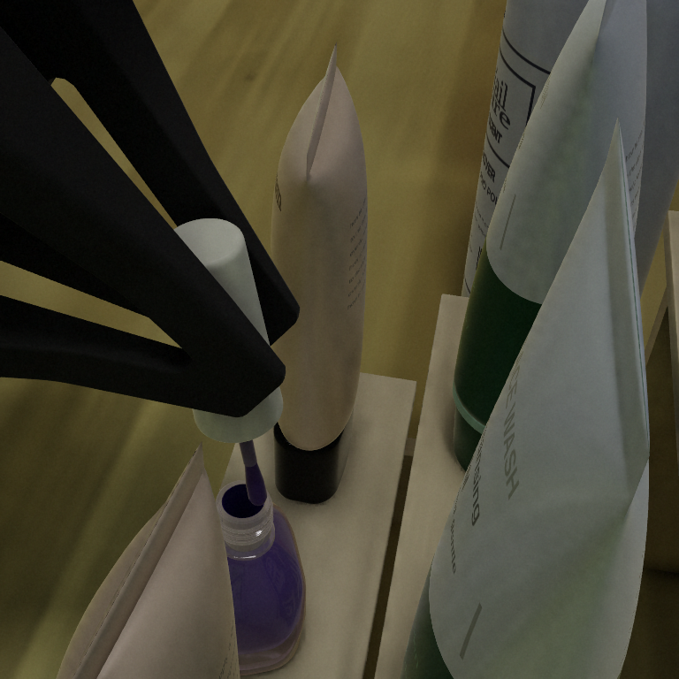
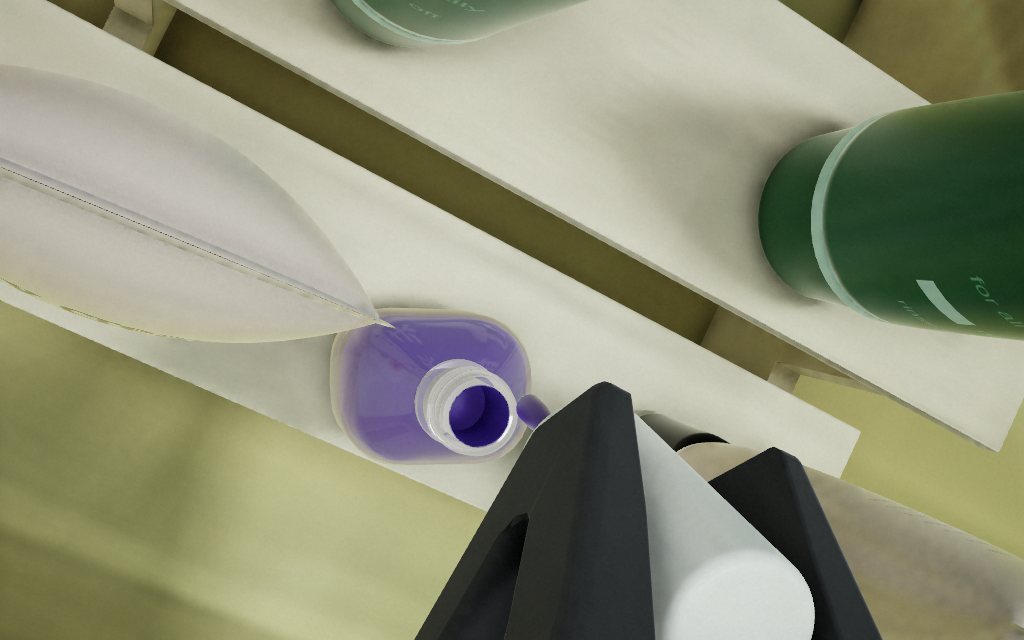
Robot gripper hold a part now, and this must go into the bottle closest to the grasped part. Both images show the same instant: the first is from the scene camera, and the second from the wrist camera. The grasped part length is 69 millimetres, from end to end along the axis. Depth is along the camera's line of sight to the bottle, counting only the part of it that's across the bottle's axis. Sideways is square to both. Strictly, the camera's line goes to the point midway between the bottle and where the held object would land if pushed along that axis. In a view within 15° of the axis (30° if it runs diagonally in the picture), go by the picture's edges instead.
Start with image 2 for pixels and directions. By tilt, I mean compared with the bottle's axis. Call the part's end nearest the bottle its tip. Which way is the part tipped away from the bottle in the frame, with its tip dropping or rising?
rising
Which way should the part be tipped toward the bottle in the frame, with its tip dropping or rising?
dropping
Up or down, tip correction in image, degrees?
Down 7°
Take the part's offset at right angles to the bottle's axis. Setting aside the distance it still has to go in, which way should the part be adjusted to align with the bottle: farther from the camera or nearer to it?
Nearer
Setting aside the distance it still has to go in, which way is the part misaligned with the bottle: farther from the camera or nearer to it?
Farther
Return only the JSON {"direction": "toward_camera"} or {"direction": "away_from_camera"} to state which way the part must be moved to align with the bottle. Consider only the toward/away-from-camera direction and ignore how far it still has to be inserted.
{"direction": "toward_camera"}
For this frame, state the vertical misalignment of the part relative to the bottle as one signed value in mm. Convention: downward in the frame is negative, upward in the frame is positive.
+4.8 mm
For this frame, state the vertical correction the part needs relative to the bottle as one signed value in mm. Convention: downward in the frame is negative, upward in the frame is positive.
-4.8 mm
